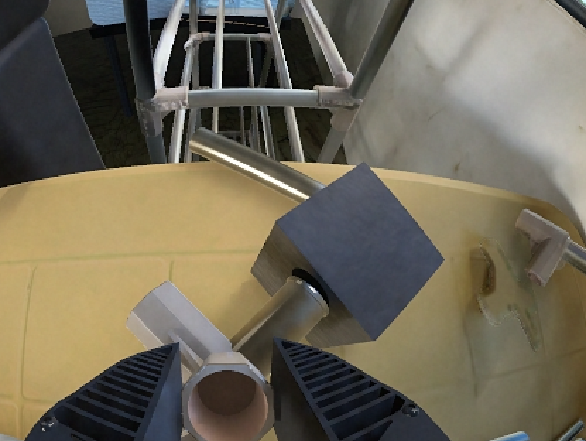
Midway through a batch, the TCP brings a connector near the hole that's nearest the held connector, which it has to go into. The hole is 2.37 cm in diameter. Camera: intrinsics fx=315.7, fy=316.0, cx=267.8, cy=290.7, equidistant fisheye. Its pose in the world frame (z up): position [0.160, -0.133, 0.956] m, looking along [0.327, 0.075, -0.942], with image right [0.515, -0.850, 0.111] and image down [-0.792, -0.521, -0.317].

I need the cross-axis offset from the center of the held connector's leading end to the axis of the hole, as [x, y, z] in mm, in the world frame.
[0.6, 2.0, -8.2]

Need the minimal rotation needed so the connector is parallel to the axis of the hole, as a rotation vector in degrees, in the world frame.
[2, 7, -5]

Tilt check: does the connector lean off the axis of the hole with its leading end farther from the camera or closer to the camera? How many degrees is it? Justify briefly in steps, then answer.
If it were straight, the connector would be seen about 67° from end-on
It's seen about 74° from end-on
Its rear end leans 74 - 67 = 7° farther from the camera, so its leading end points closer to the camera
Answer: Closer, 7°

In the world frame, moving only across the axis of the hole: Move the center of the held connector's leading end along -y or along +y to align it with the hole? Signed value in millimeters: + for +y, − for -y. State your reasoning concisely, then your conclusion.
Move down in the image ≈ -1.4 mm, along [-0.30, -0.95, -0.09]
Move farther from the camera ≈ 8.4 mm, along [0.03, 0.08, -1.00]
y: -1.4 × -0.95 + 8.4 × 0.08 = 2.0 mm
Answer: +2.0

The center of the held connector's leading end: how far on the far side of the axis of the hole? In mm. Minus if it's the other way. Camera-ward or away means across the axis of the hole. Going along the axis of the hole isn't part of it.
-8.4

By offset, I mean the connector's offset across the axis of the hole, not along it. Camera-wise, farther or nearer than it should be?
Nearer

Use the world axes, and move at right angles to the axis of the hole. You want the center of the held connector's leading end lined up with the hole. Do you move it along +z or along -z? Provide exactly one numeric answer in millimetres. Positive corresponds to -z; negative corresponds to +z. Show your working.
Move down in the image ≈ -1.4 mm, along [-0.30, -0.95, -0.09]
Move farther from the camera ≈ 8.4 mm, along [0.03, 0.08, -1.00]
z: -1.4 × -0.09 + 8.4 × -1.0 = -8.3 mm
Answer: +8.3

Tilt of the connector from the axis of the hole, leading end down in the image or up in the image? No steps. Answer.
Up

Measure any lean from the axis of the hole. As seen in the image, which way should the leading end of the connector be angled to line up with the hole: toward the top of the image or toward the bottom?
bottom

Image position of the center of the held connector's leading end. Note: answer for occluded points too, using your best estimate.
(313, 290)

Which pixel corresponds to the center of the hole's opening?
(309, 289)

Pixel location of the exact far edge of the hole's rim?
(302, 295)

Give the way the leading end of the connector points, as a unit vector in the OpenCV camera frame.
[0.69, -0.70, 0.18]

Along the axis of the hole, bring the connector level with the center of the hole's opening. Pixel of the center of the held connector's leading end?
(317, 286)
